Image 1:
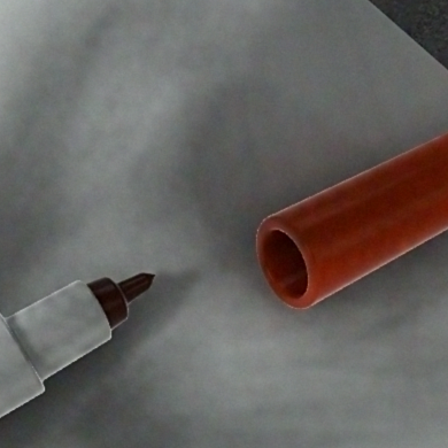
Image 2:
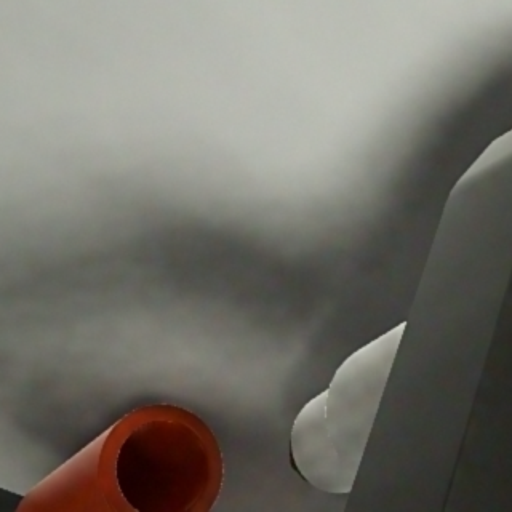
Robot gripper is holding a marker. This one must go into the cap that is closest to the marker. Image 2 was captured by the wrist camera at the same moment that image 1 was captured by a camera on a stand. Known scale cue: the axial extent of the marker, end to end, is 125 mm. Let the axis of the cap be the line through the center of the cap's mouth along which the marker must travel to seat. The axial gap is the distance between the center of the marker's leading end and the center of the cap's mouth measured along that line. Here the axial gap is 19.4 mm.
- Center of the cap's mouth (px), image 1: (282, 265)
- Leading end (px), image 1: (155, 274)
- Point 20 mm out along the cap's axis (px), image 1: (177, 320)
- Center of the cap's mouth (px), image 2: (164, 467)
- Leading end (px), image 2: (294, 463)
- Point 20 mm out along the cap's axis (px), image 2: (235, 427)
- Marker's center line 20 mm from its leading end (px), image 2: (366, 427)
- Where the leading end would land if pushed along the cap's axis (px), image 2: (222, 499)
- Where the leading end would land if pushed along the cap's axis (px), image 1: (256, 222)

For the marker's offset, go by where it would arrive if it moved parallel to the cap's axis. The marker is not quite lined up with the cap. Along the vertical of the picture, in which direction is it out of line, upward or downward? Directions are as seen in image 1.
Upward

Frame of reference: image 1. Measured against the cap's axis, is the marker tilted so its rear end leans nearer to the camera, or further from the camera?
Nearer

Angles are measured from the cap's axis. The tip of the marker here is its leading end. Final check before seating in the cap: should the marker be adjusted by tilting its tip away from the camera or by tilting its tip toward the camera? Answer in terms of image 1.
It should be adjusted by tilting its tip 6.2° toward the camera.

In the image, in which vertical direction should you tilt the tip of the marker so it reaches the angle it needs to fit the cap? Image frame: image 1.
Down

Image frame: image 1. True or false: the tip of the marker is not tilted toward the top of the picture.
False

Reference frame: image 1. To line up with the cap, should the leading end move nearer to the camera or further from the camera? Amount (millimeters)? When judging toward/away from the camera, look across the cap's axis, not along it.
Nearer, 2.5 mm

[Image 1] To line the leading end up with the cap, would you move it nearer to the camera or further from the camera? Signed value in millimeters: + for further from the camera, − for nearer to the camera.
-2.5

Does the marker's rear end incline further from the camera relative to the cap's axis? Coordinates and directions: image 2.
No

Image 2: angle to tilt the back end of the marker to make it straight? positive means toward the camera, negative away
-6.8°
